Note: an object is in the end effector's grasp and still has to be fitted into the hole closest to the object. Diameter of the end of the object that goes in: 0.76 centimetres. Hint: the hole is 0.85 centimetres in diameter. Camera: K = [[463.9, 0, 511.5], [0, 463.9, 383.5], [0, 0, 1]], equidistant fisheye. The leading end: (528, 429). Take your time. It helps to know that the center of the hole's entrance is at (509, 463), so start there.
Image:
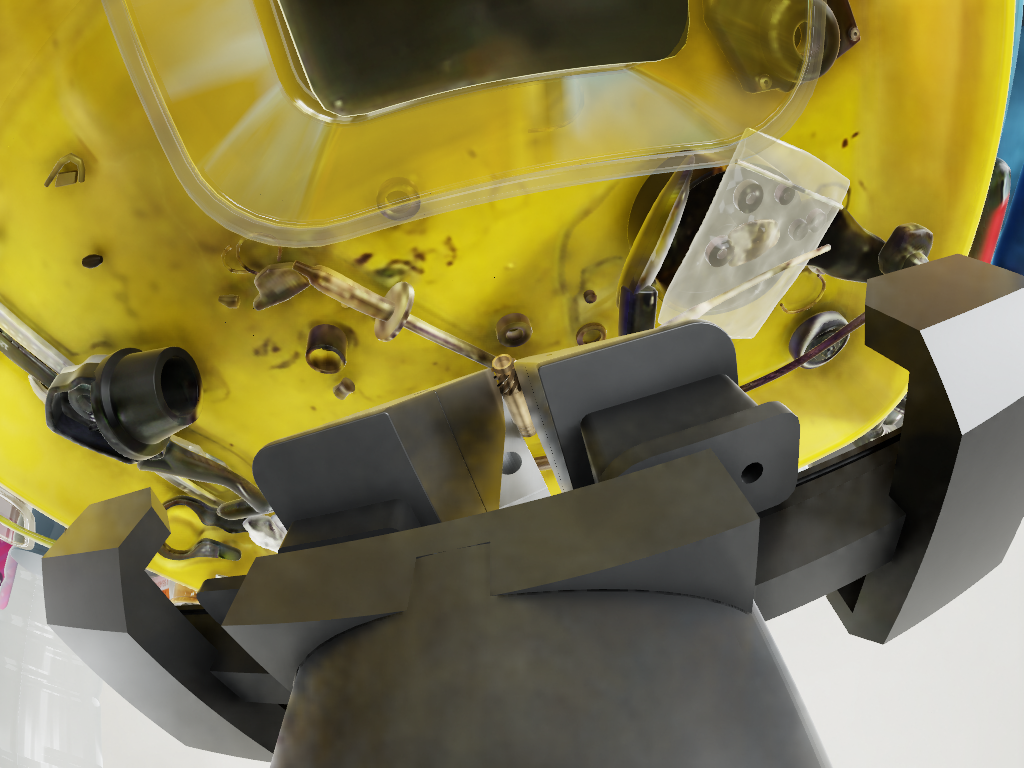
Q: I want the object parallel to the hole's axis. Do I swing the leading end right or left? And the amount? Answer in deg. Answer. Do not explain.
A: 0 degrees
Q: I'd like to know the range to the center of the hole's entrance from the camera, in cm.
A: 15.2 cm
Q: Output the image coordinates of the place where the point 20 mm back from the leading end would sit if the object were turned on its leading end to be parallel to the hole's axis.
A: (514, 393)
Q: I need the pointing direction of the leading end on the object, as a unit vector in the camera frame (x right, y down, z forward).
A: [0.25, 0.65, 0.71]
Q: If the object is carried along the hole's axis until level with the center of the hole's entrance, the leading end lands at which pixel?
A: (529, 430)
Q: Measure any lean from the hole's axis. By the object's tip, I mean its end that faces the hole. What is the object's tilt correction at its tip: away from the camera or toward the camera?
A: The tip needs 4° away from the camera.
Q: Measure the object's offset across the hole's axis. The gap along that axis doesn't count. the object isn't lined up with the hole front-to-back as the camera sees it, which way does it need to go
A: forward, toward the camera
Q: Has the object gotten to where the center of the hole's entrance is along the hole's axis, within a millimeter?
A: yes
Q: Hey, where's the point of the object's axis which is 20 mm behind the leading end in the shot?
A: (513, 390)
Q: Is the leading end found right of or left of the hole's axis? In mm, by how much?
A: 10.3 mm right
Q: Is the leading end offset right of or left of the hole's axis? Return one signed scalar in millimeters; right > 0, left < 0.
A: 10.3
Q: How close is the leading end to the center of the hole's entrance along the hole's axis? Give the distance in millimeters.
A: 0.7 mm
